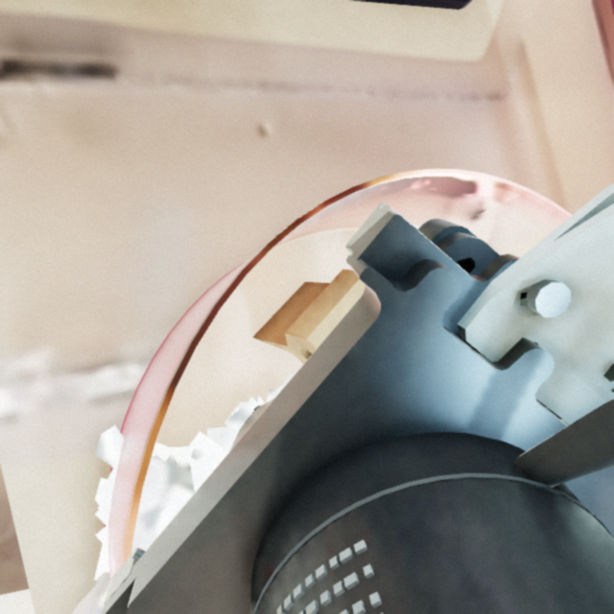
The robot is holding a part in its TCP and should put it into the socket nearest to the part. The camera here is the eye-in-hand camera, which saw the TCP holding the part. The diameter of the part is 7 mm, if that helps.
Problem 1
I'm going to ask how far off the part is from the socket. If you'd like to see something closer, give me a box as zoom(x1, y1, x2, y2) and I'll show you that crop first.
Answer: zoom(260, 310, 360, 410)
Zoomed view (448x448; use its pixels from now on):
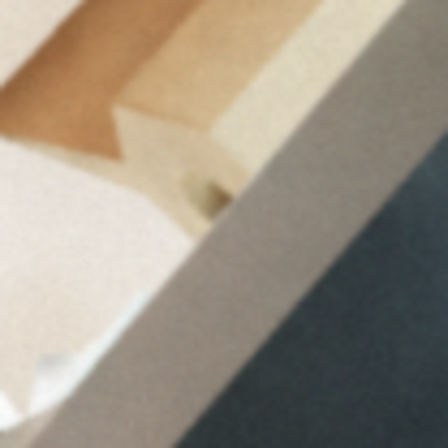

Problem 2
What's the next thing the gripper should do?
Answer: Swing the part's back end 10° left, pivoting on its leading end. Move the part 1.7 mm closer to the camera. Then slide it straight in.
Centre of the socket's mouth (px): [218, 207]
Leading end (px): [147, 295]
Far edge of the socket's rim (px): [207, 220]
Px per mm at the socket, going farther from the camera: 3.7
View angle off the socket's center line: 70°
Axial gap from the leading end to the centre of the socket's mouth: 10.2 mm
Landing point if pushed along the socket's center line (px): [217, 215]
